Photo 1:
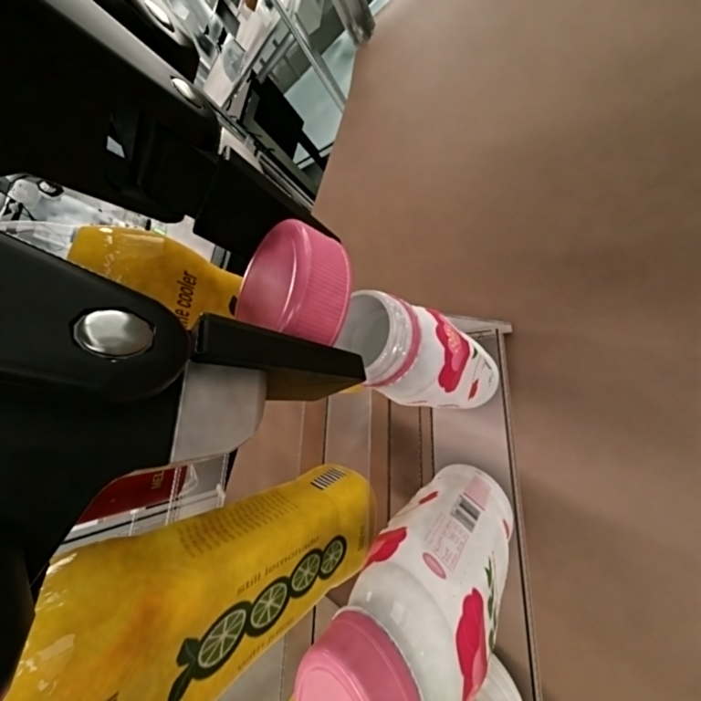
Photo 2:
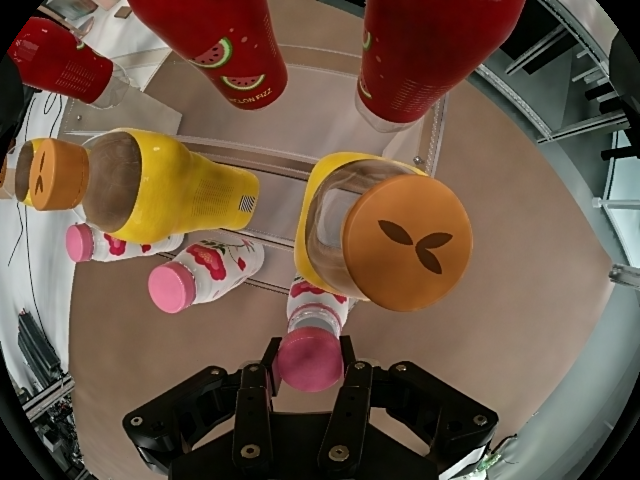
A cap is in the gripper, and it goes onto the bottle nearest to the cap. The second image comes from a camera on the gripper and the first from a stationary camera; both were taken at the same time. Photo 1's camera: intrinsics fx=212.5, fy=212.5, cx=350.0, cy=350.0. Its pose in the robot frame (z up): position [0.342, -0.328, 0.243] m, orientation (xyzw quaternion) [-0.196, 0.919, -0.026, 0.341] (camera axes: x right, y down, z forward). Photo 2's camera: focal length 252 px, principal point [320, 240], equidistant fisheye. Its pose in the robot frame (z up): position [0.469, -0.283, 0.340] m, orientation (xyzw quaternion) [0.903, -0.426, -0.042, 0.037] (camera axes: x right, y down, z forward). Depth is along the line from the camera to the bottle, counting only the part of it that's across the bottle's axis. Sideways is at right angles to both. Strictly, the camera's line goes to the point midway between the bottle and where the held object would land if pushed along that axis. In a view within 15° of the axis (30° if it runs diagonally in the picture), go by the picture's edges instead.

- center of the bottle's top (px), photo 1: [354, 332]
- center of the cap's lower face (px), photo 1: [301, 308]
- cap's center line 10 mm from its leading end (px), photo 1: [268, 295]
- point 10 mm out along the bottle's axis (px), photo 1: [336, 325]
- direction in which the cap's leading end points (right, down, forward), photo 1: [0.69, 0.18, 0.70]
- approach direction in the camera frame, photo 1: [0.62, 0.18, 0.77]
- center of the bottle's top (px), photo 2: [313, 336]
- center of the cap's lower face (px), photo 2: [310, 356]
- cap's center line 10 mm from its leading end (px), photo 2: [309, 364]
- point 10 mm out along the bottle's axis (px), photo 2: [312, 343]
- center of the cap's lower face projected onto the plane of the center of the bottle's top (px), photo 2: [313, 337]
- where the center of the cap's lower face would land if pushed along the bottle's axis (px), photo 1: [354, 330]

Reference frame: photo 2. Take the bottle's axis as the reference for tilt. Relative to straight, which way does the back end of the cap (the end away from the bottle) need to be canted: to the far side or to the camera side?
Far side
